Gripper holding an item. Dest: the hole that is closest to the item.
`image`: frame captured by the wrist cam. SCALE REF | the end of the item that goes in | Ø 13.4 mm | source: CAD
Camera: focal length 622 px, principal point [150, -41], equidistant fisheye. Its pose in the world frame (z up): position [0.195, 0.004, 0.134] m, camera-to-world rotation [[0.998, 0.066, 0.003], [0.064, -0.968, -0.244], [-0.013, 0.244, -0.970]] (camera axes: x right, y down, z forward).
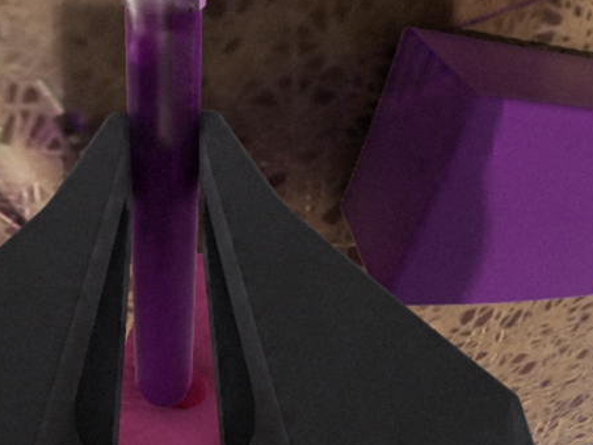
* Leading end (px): [163, 390]
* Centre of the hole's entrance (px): [179, 386]
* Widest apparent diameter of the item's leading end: 49 px
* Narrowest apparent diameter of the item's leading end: 36 px
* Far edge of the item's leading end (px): [166, 372]
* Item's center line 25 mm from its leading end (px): [163, 322]
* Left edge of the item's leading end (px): [139, 387]
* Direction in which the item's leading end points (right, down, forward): [0.01, 0.98, 0.20]
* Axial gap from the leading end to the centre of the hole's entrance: 2 mm
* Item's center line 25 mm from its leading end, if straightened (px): [172, 325]
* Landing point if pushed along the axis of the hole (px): [163, 393]
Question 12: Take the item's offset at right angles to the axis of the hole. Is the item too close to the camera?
Yes.
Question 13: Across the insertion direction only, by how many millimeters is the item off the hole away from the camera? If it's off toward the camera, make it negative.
-3 mm
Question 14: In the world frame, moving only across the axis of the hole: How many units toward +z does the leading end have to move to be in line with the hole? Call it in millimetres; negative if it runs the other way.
-3
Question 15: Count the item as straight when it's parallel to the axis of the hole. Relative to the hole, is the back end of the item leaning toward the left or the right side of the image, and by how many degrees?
Toward the left side, 4 degrees
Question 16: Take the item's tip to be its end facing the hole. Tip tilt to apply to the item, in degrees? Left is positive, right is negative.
+4°
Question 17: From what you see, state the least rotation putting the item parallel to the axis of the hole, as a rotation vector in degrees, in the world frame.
[2, 0, -4]
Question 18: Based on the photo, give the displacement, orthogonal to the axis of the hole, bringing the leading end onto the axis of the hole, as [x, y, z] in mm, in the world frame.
[4.0, 0.0, -2.6]
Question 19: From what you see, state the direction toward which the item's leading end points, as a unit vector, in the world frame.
[0.07, -1.00, 0.04]
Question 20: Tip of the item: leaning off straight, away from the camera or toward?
Toward
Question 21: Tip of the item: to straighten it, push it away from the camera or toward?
Away
